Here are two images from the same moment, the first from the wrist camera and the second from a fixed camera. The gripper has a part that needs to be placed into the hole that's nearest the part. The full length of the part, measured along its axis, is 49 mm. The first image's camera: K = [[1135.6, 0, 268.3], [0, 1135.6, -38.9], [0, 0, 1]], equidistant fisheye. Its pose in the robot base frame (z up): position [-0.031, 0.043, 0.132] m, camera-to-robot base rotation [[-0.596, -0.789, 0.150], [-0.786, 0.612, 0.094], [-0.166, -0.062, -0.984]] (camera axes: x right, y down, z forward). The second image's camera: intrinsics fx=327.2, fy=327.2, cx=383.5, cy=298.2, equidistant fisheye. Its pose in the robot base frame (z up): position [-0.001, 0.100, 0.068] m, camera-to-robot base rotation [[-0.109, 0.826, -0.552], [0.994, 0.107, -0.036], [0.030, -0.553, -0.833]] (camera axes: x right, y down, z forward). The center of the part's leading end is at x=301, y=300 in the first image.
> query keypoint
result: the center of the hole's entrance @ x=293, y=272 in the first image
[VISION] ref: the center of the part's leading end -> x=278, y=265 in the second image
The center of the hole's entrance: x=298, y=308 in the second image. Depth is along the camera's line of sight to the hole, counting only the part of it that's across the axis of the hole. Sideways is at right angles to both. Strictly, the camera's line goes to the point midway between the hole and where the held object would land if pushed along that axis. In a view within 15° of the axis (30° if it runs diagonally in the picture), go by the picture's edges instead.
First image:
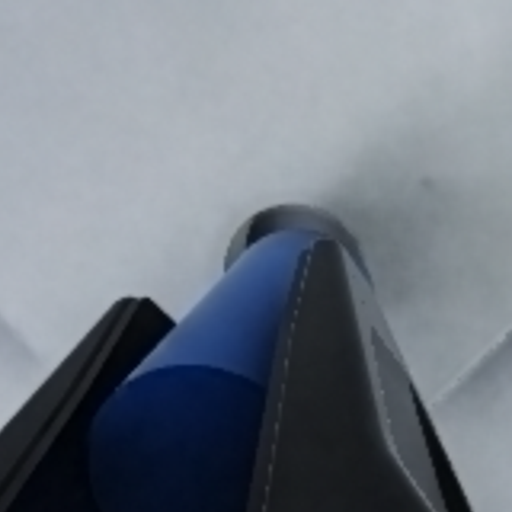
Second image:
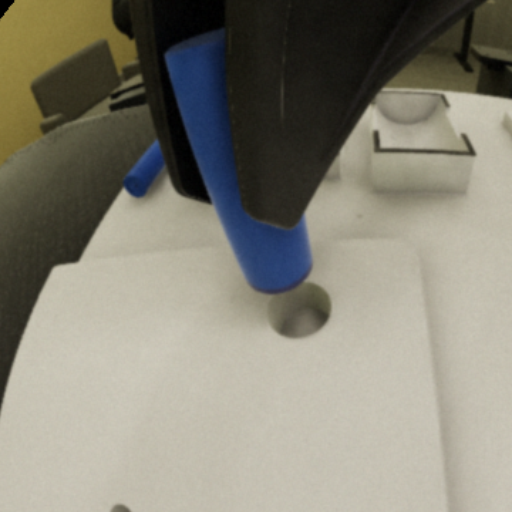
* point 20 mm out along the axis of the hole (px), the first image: x=265, y=312
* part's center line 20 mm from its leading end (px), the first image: x=269, y=354
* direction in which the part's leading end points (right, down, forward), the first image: [0.17, 0.04, 0.98]
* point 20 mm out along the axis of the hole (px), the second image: x=280, y=256
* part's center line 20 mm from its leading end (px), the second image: x=257, y=195
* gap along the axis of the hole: 14.5 mm
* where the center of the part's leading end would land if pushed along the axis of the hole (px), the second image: x=291, y=301
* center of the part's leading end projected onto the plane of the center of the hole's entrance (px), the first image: x=317, y=272

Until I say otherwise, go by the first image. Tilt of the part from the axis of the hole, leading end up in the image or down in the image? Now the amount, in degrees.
1.0° up

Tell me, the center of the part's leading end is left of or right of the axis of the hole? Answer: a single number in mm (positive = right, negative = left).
3.0

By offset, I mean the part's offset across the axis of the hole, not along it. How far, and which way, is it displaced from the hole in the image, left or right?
3.0 mm right

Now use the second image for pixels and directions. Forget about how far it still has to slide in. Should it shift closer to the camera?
Yes

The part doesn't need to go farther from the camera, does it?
No, it doesn't.

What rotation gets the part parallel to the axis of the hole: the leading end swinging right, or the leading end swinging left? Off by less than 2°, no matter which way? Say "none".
none
